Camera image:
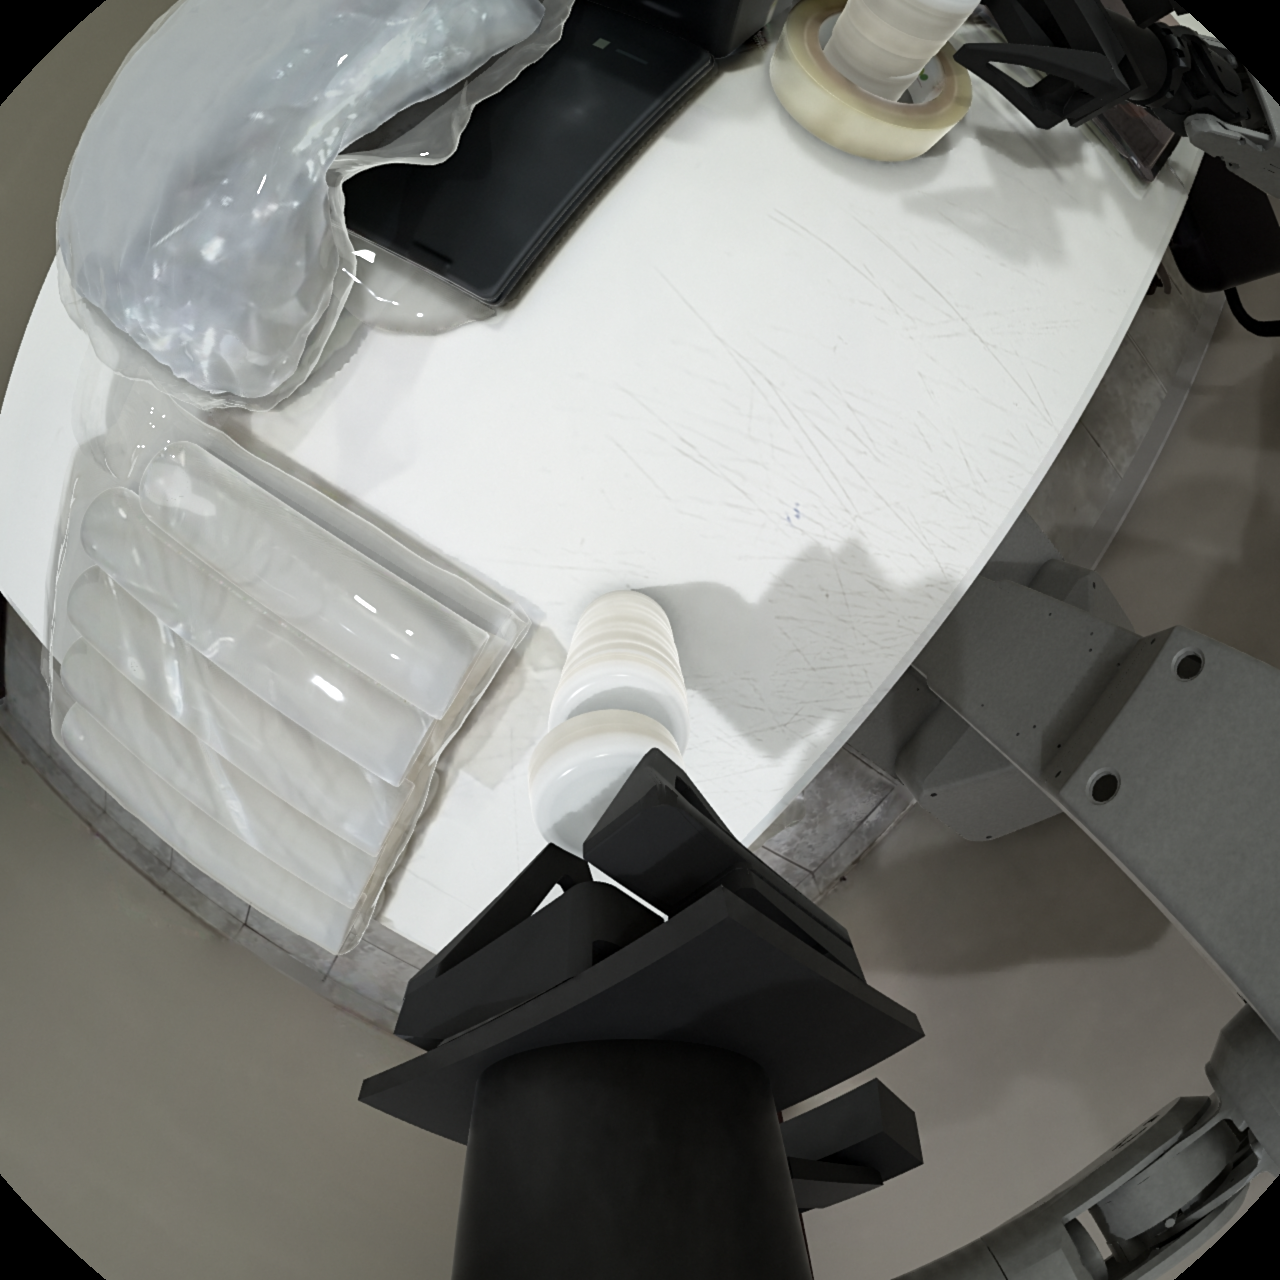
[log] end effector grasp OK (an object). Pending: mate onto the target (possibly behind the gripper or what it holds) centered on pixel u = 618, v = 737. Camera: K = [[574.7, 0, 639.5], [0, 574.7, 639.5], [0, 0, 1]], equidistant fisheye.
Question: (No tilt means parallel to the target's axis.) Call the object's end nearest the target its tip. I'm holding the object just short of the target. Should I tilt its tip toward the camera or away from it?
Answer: Away from the camera.
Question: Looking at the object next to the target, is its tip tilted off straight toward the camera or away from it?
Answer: Its tip is tilted off toward the camera.
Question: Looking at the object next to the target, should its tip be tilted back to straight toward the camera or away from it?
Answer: Its tip should be tilted back away from the camera.
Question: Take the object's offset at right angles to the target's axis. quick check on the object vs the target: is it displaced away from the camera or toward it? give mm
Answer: away from the camera, 7.5 mm
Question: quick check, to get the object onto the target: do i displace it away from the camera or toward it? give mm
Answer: toward the camera, 7.5 mm
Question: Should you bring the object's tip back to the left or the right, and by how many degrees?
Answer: The right, 11°
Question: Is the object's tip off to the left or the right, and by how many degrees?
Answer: The left, 11°
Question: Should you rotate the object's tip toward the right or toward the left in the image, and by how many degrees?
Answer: Toward the right, 11°
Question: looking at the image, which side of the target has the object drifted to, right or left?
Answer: left
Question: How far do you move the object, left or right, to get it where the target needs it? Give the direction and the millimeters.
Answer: 4.0 mm right
